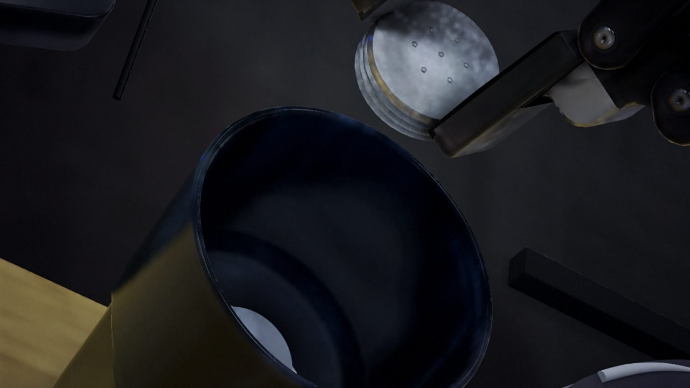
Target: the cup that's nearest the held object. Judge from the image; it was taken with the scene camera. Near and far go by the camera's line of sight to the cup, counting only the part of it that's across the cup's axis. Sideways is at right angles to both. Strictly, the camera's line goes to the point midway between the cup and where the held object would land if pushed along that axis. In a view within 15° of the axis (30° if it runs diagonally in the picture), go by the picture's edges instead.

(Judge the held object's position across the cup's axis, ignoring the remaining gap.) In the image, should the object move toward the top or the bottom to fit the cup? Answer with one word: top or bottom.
bottom

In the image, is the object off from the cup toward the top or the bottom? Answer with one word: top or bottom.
top

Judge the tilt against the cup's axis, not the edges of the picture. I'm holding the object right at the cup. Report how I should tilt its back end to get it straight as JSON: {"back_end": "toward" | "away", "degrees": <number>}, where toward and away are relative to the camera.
{"back_end": "away", "degrees": 13}

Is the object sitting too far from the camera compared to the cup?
Yes

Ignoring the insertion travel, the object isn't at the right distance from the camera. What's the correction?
Bring it closer to the camera.
